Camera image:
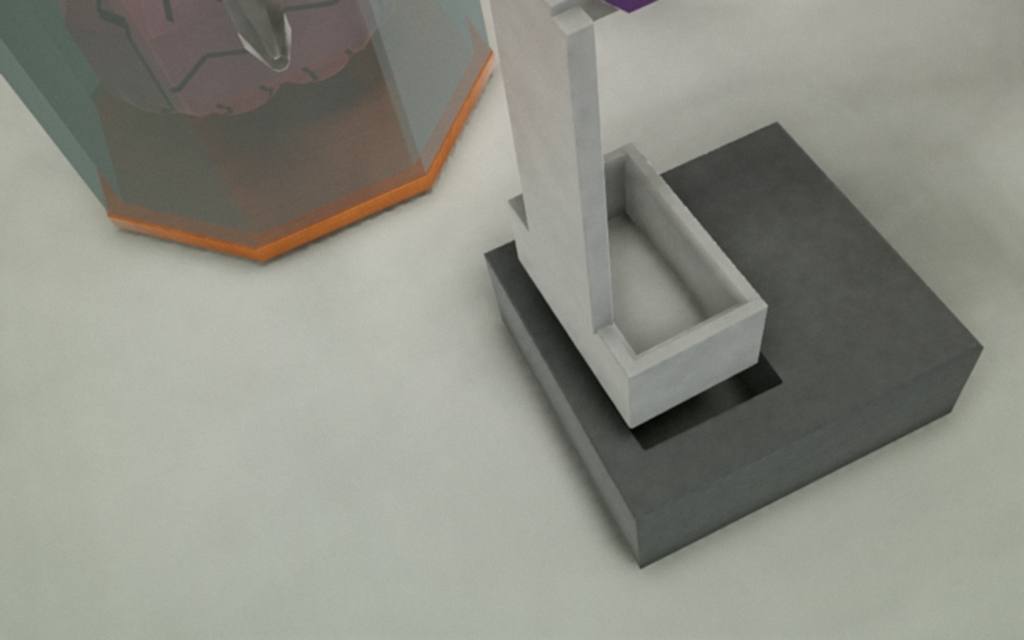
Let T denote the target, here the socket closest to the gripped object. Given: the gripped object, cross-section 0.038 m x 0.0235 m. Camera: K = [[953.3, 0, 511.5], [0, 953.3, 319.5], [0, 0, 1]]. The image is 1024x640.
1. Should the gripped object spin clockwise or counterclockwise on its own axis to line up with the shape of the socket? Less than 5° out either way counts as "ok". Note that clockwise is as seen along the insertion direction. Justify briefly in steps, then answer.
Across its lower end, its midline runs from [570, 338] to [691, 278]
Matched to the socket, that would run from [569, 336] to [693, 280]
So it's rolled about 2° counterclockwise
Answer: ok
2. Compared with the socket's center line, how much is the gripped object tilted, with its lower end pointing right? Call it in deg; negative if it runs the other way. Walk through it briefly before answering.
Lower end at [632, 308]
50 mm back along its center line: [625, 80]
If it were straight, that would be at [615, 79]
The difference has a component of 9.4 px right
At about 8.32 px/mm, that's 9.4 / 8.32 = 1.1 mm
Its back end leans asin(1.1 / 50) = 1° that way, so its lower end points left
Answer: -1
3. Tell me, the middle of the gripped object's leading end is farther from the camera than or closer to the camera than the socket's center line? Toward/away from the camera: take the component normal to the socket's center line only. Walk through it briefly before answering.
Lower end at [632, 308], socket at [651, 324]
Gap along the axis ≈ 6.7 mm
Pushed straight in, it lands at [633, 329]
Its miss has a component of 4.4 px closer to the camera
Scale that way ≈ 4.94 px/mm
Offset = 4.4 / 4.94 = 0.9 mm
Answer: Closer
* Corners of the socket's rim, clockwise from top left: [532, 272], [659, 214], [783, 382], [640, 452]
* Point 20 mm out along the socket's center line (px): [648, 253]
